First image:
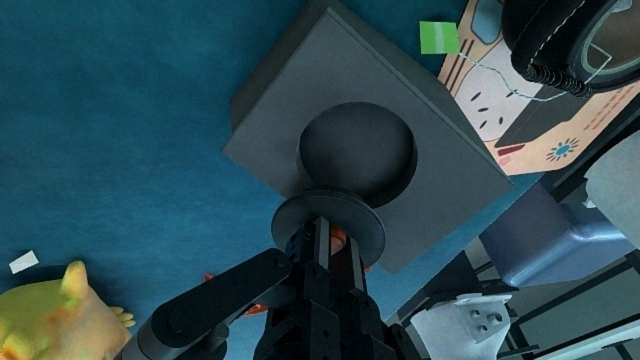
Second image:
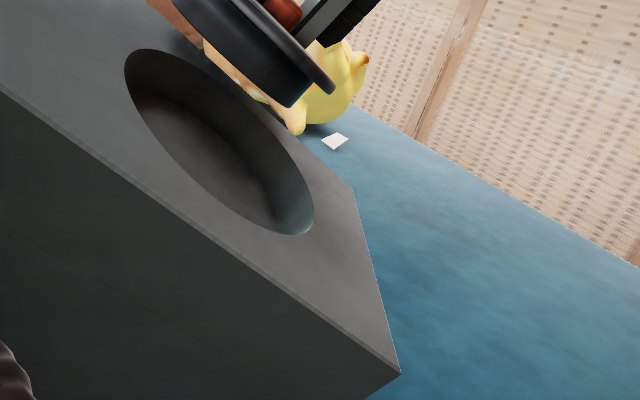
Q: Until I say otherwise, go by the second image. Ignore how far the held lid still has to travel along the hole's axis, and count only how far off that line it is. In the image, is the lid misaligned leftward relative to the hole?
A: Yes

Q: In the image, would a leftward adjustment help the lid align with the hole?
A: No

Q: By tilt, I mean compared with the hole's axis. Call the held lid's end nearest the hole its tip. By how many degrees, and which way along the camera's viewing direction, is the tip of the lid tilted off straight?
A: 8.8° toward the camera

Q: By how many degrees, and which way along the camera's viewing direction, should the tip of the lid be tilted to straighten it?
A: 8.8° away from the camera

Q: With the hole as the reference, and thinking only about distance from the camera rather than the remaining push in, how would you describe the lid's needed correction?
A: Closer to the camera
